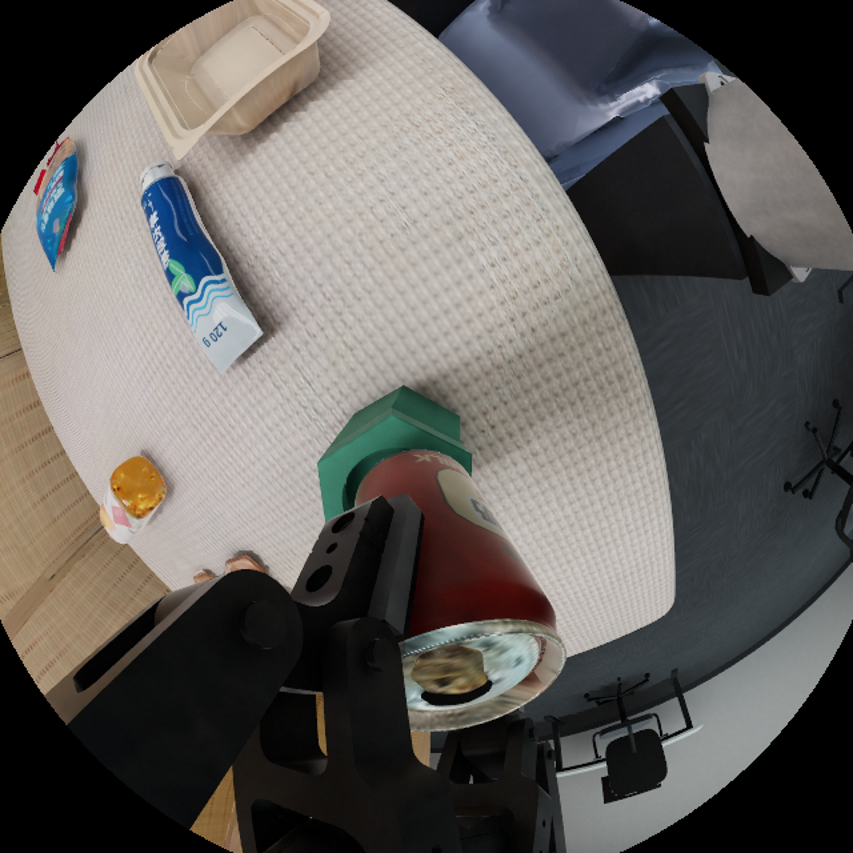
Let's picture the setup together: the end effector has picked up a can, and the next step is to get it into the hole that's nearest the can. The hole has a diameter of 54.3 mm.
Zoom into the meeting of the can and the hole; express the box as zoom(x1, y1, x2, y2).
zoom(180, 340, 630, 790)
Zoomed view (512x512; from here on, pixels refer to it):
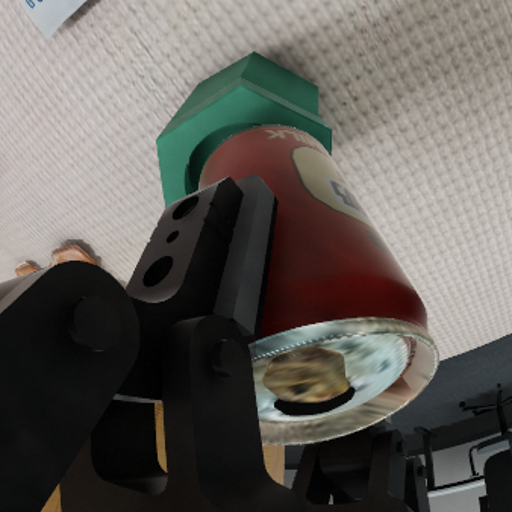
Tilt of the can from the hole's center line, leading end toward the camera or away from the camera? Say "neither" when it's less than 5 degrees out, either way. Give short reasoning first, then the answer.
If it were straight, the can would be seen about 24° from end-on
It's seen about 31° from end-on
Its rear end leans 31 - 24 = 7° away from the camera, so its leading end points toward the camera
=> Toward
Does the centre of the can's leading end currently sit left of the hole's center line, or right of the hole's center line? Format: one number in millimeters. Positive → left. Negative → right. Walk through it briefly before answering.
Leading end at [268, 188], hole at [246, 183]
Gap along the axis ≈ 18.9 mm
Pushed straight in, it lands at [264, 170]
Its miss has a component of 19.4 px right
Scale that way ≈ 2.33 px/mm
Offset = 19.4 / 2.33 = 8.3 mm
=> -8.3
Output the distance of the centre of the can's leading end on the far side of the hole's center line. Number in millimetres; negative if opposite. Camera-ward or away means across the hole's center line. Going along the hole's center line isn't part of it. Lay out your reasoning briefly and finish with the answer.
Leading end at [268, 188], hole at [246, 183]
Gap along the axis ≈ 18.9 mm
Pushed straight in, it lands at [264, 170]
Its miss has a component of 10.4 px toward the camera
Scale that way ≈ 2.15 px/mm
Offset = 10.4 / 2.15 = 4.8 mm
=> -4.8
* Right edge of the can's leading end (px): [335, 177]
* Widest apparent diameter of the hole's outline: 125 px
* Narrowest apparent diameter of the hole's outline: 114 px
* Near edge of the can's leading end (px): [260, 124]
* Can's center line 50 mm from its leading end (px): [290, 280]
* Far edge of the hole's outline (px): [255, 236]
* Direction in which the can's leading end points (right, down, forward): [-0.14, -0.27, 0.95]
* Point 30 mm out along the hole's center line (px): [249, 216]
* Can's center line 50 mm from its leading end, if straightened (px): [286, 265]
